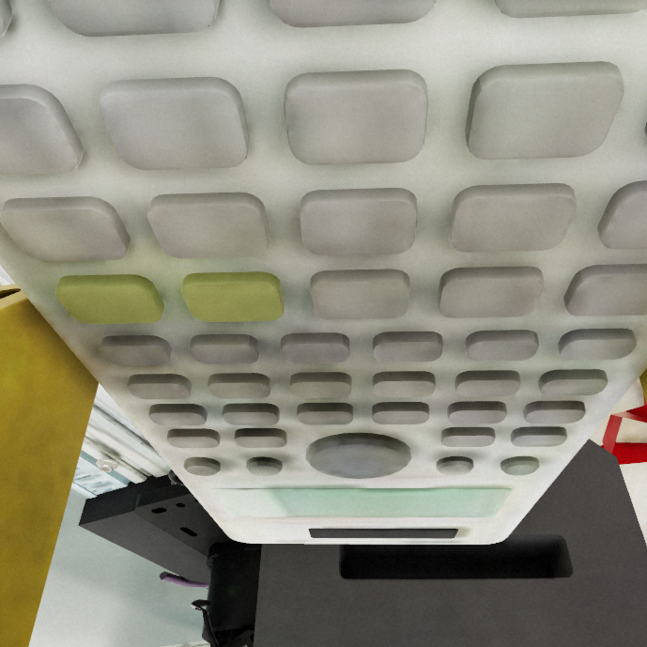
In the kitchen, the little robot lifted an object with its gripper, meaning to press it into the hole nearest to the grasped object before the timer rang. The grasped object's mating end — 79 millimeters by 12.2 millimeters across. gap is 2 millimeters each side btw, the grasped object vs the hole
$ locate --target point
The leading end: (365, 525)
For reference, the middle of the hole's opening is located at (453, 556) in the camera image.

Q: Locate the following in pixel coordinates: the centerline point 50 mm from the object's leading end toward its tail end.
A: (364, 465)
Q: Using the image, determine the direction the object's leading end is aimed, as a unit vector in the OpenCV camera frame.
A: [0.05, 0.50, 0.86]
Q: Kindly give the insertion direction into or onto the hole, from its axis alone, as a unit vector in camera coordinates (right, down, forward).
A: [0.04, 0.64, 0.77]
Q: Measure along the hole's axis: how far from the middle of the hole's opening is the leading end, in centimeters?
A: 4.66 cm
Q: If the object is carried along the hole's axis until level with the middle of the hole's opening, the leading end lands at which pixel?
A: (364, 580)
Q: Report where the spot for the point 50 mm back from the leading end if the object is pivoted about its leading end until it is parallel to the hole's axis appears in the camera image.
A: (367, 432)
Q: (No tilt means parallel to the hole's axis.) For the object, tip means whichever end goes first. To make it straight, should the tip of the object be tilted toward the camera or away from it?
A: The tip should be tilted 9° toward the camera.
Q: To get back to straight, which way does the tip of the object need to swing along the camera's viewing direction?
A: Toward the camera
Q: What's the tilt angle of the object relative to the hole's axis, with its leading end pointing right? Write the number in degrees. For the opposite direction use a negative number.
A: -1
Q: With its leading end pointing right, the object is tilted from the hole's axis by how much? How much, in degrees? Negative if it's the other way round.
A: -1
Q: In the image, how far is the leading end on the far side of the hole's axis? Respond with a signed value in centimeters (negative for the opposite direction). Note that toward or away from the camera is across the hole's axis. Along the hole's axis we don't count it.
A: -1.60
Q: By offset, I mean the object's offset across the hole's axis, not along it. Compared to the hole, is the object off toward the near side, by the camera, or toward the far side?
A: Toward the near side, 16.0 mm.
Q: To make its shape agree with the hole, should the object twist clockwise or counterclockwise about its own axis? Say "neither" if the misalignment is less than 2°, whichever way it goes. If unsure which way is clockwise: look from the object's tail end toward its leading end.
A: neither
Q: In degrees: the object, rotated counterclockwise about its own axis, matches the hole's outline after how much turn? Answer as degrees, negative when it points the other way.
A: 1
